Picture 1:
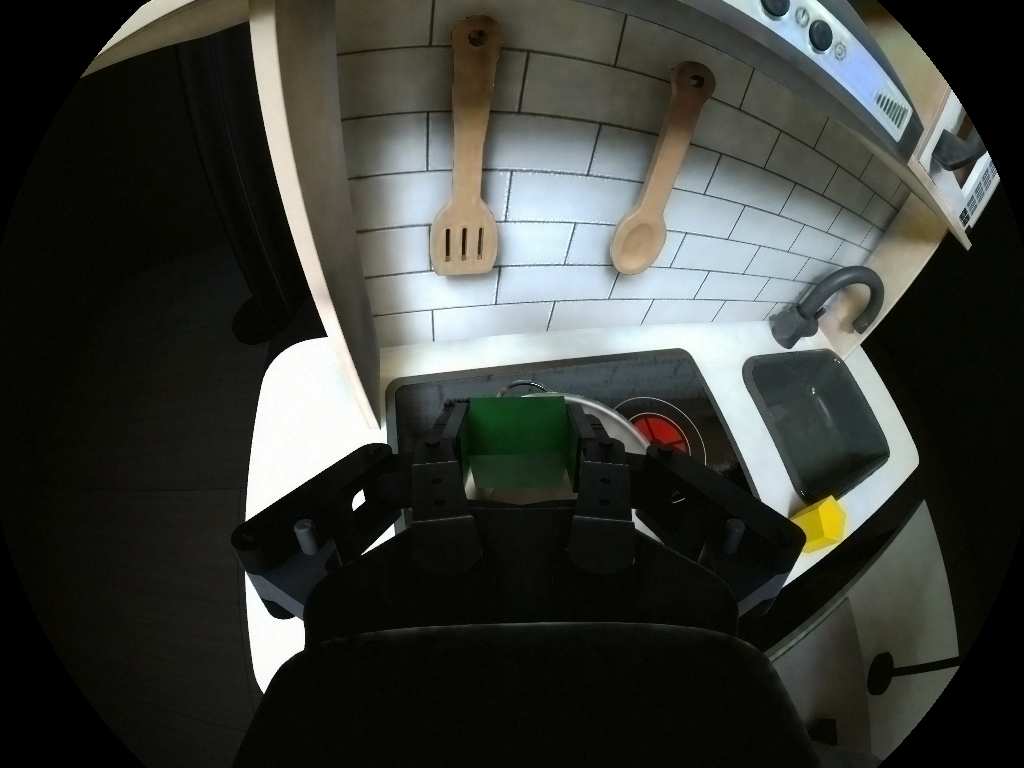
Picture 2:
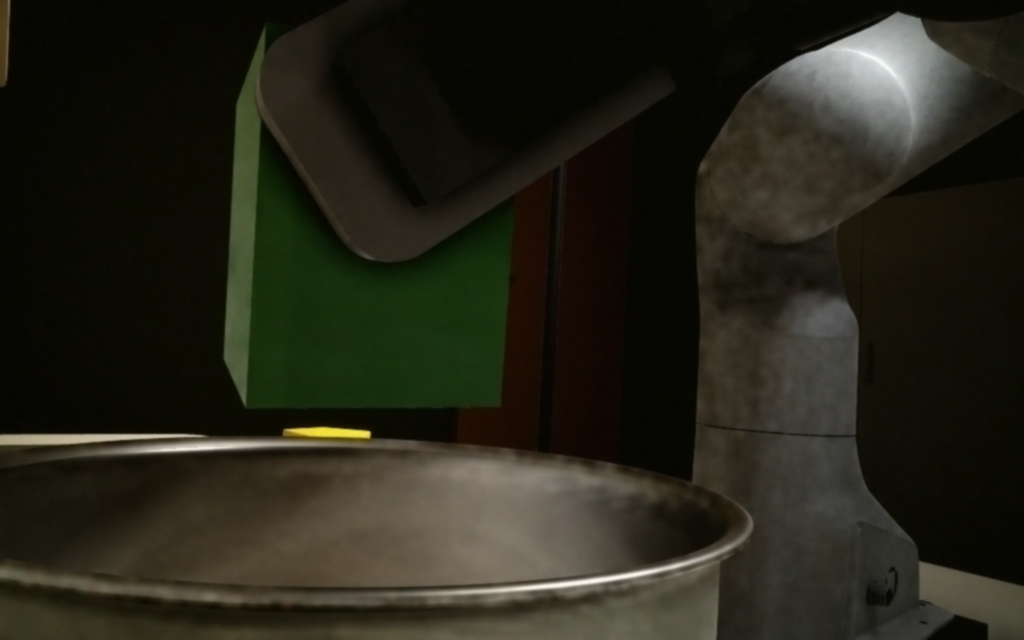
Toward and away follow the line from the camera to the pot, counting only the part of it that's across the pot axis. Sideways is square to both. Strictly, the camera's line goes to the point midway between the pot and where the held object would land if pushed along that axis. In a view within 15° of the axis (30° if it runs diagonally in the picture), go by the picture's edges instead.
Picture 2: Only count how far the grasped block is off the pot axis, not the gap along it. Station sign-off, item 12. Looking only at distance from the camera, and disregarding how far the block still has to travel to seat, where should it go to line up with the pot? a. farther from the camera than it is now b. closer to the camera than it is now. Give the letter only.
a
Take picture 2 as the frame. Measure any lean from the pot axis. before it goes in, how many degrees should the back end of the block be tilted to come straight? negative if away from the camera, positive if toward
-6.4°
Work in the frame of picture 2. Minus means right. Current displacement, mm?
3.0 mm
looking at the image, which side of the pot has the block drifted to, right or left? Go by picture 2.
left
